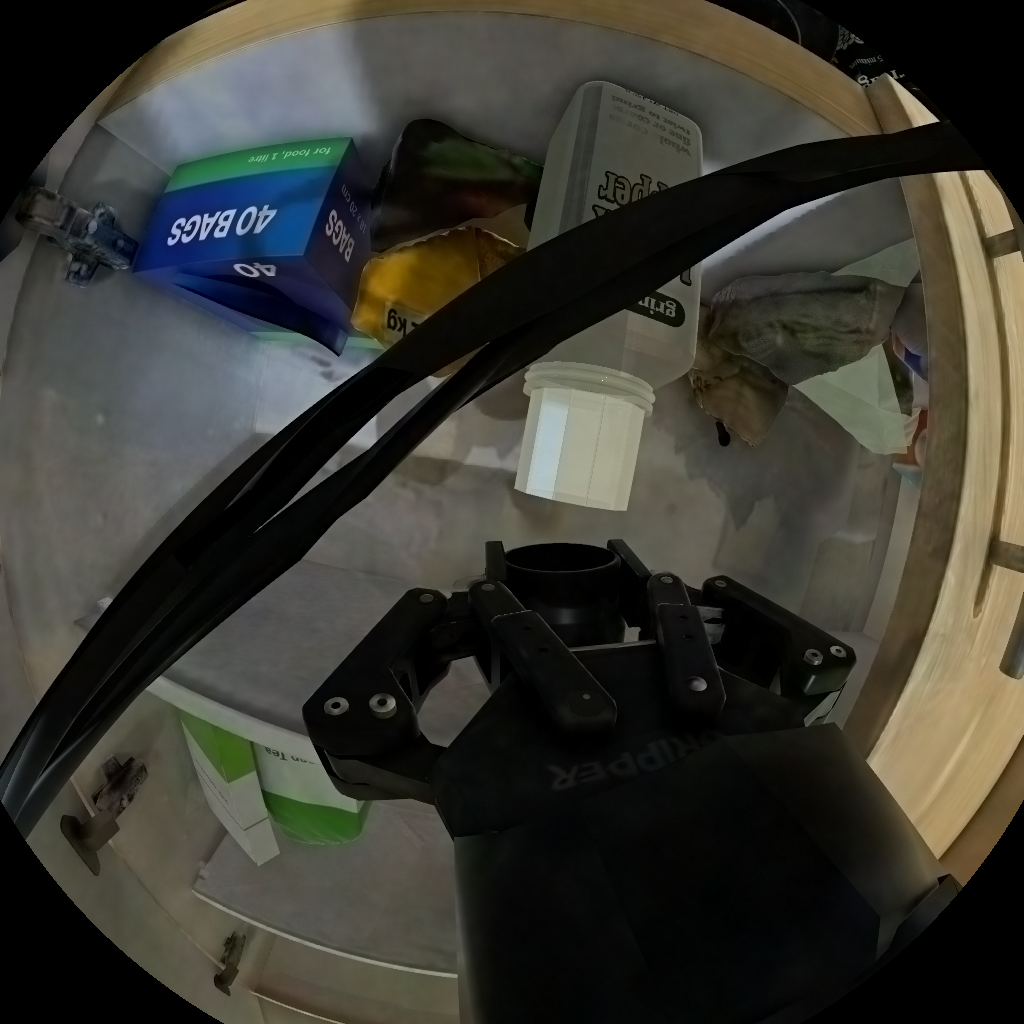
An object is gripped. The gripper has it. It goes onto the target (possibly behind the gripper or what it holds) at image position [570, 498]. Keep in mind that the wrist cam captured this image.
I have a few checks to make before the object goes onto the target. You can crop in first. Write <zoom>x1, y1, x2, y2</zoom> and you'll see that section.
<zoom>450, 450, 660, 660</zoom>
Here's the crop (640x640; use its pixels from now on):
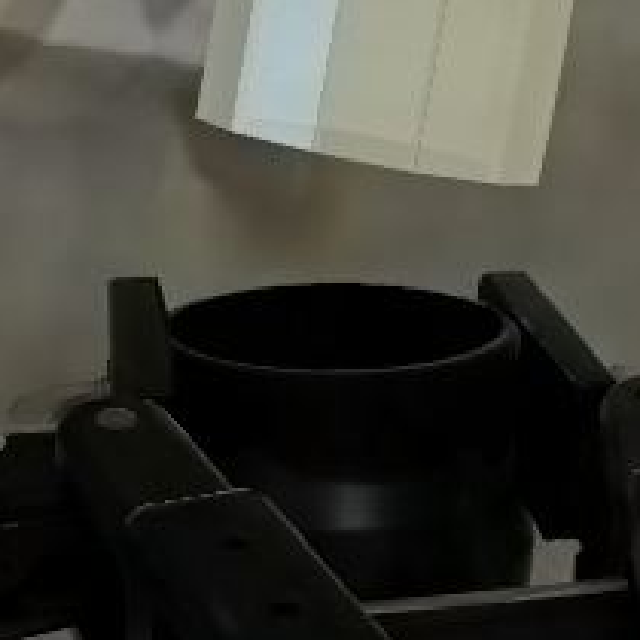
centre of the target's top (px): (367, 147)
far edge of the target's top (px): (370, 134)
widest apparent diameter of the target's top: 341 px
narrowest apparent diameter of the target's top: 30 px
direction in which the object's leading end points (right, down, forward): [-0.03, -0.99, -0.15]
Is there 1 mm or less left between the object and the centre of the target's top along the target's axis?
no
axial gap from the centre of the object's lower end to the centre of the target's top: 23.0 mm
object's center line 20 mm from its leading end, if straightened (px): (304, 466)
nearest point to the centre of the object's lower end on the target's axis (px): (330, 332)
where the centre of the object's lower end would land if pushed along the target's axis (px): (370, 143)
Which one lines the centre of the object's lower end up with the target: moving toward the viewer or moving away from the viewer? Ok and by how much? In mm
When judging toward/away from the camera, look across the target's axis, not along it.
Can't tell exactly from this view: somewhere between 15.0 mm toward and 3.0 mm away. A closer look or another angle would help.
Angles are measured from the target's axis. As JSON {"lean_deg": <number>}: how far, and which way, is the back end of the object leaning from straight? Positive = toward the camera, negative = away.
{"lean_deg": -1.9}
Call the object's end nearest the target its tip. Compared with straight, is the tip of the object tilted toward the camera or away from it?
The tip is tilted 1.9° toward the camera.
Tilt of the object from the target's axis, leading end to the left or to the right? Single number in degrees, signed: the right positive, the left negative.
-11.5
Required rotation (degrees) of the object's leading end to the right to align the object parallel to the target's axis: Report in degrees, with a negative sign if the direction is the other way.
11.5
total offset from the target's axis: 6.8 mm
